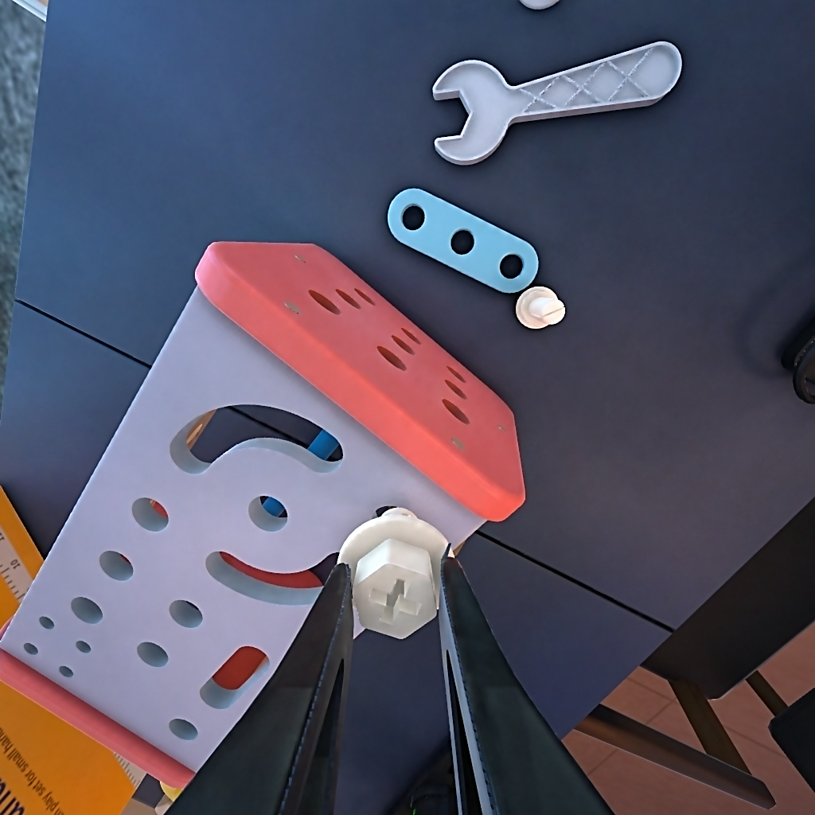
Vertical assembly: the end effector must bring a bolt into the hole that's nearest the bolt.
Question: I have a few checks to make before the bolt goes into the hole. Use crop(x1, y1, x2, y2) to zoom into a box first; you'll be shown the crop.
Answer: crop(300, 440, 520, 660)
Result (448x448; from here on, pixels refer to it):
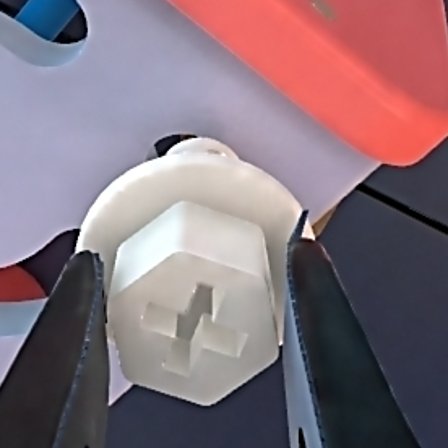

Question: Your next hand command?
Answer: Tilt the bolt's back end 6° left and 7° to the far side, pivoting on its leading end. Move the bolt 2.0 mm left and 4.6 mm to the far side. Then push it straight in.
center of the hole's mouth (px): (186, 172)
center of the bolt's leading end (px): (198, 169)
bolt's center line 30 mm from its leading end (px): (192, 287)
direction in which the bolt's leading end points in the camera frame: [0.00, -0.21, 0.98]
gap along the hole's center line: 4.4 mm
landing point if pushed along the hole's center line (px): (202, 154)
